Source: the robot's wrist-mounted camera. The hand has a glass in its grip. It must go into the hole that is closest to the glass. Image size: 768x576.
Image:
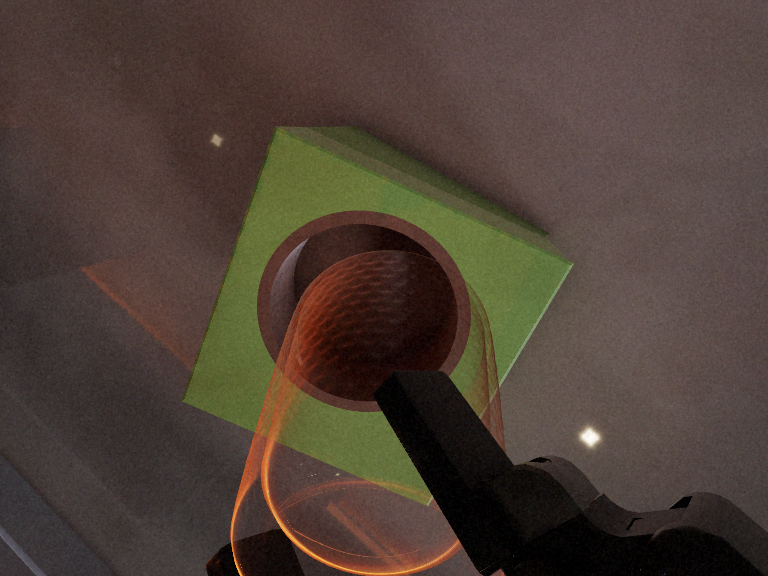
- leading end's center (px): (390, 343)
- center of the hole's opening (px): (361, 318)
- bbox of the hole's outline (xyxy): [269, 224, 457, 401]
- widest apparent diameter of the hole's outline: 190 px
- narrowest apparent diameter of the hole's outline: 175 px
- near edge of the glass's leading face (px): (416, 252)
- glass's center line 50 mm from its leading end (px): (381, 428)
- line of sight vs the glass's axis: 30°
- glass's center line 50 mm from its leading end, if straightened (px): (376, 414)
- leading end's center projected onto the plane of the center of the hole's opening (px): (392, 331)
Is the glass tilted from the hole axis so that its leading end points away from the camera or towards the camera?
towards
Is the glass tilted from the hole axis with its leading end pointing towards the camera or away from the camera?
towards
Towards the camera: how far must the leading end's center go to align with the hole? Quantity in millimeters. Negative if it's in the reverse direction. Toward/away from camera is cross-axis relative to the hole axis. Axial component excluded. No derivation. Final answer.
2.2
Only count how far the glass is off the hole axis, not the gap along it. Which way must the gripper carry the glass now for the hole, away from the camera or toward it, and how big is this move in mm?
Toward the camera, 2.2 mm.
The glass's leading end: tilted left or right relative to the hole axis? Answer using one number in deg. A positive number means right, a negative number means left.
-3
